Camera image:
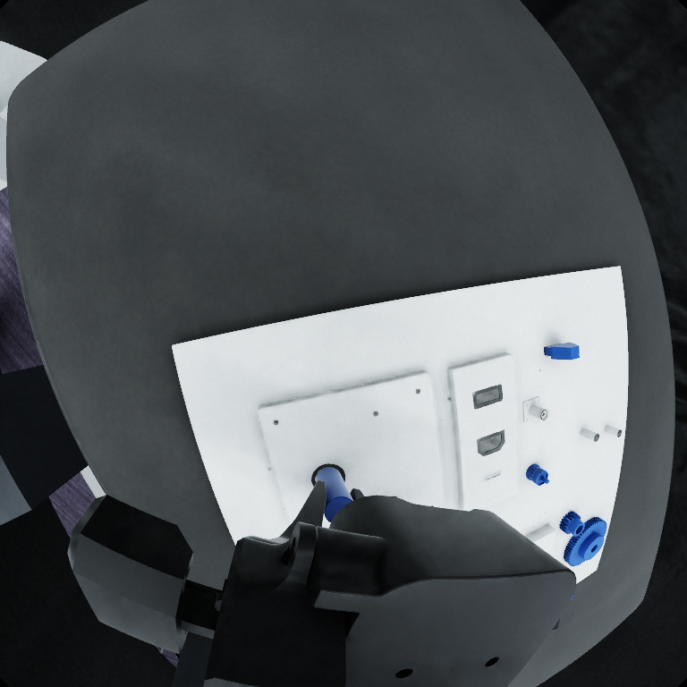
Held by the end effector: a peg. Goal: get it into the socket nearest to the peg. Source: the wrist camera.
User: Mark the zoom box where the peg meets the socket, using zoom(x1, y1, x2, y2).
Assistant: zoom(280, 450, 390, 560)
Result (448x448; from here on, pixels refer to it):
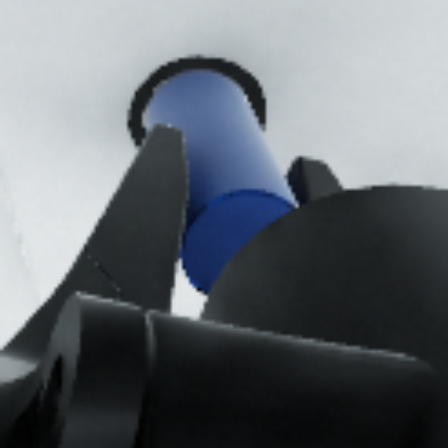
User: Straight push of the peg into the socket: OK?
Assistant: No. Swing the peg's back end 3° left and 8° farther from the camera, pivoting on its leading end. Move the peg 2 mm farther from the camera. Then slide it straight in.
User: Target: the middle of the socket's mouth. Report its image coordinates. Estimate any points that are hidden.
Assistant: [197, 117]
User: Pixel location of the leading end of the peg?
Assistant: [197, 116]
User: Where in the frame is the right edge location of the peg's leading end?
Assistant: [248, 106]
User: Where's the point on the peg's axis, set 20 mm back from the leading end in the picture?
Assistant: [214, 162]
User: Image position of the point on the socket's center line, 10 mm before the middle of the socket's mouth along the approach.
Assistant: [203, 147]
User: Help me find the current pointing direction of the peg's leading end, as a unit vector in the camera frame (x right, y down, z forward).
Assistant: [-0.16, 0.07, 0.98]
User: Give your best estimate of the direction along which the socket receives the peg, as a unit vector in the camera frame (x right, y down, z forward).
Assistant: [-0.13, -0.08, 0.99]
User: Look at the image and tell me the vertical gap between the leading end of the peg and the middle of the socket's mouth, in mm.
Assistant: 4
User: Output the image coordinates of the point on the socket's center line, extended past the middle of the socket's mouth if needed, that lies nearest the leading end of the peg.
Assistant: [199, 129]
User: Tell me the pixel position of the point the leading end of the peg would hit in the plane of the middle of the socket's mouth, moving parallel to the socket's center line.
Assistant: [195, 105]
